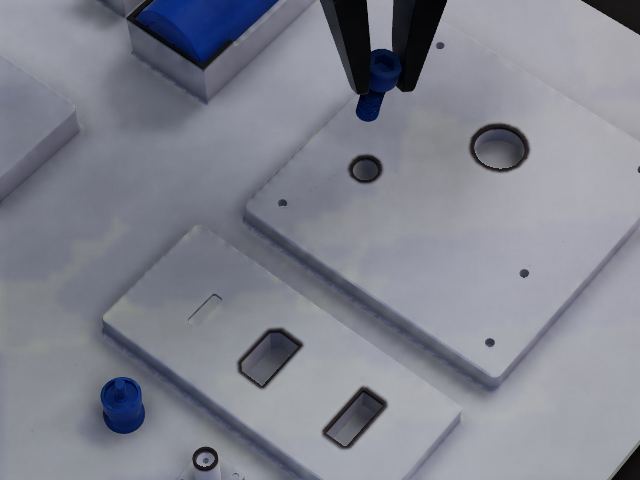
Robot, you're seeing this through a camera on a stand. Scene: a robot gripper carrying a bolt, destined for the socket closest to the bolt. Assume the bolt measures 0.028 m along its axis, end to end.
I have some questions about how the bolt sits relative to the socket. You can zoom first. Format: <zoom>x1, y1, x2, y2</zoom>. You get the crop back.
<zoom>300, 50, 450, 200</zoom>
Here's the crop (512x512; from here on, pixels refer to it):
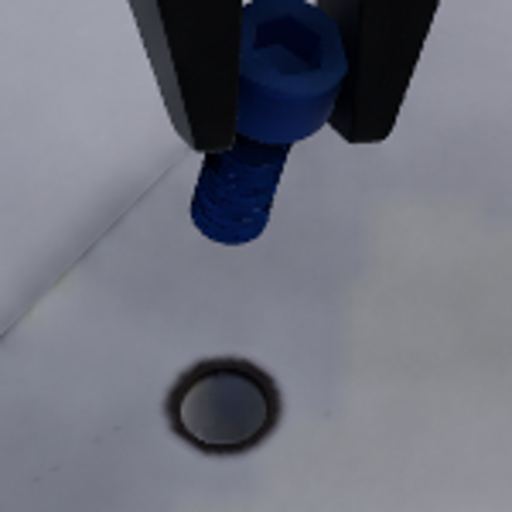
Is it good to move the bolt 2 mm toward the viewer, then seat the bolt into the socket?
Not yet. Tilt the bolt's back end 11° to the left, pivoting on its lower end. Then make that move, and slide it straight in.
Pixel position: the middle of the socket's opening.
x=223, y=405
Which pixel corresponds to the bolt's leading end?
x=227, y=217
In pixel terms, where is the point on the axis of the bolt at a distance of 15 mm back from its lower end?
x=258, y=127
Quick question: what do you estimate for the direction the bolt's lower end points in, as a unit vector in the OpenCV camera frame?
[-0.18, 0.54, 0.82]
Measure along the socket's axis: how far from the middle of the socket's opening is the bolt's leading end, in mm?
31 mm
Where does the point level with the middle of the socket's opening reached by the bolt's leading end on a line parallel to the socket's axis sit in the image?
x=223, y=393
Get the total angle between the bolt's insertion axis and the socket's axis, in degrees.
11
